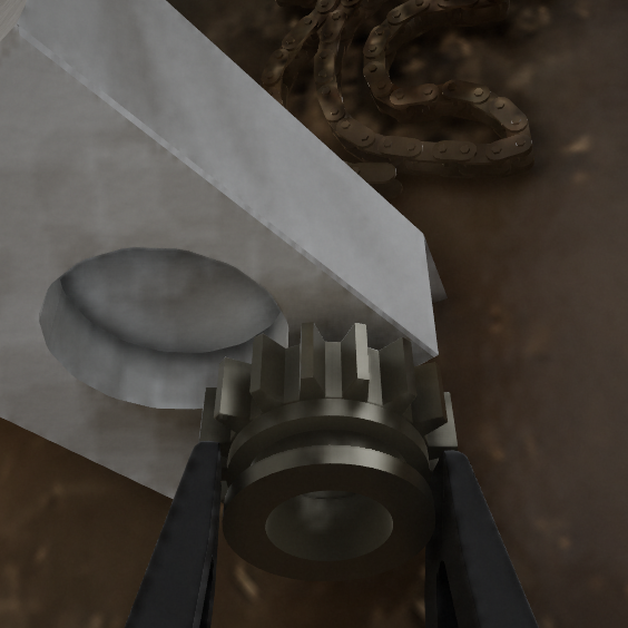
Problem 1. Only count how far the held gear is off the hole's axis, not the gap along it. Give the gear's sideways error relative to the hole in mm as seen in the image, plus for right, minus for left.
+26 mm
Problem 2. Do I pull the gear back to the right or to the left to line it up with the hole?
left
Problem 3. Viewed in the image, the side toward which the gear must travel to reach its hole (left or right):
Left
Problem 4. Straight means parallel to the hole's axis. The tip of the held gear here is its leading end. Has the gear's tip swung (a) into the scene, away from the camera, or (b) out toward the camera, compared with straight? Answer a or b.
a
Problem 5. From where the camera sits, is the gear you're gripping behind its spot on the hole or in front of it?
Behind
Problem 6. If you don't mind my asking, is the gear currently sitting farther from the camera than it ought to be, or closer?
farther
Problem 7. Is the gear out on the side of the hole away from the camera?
Yes
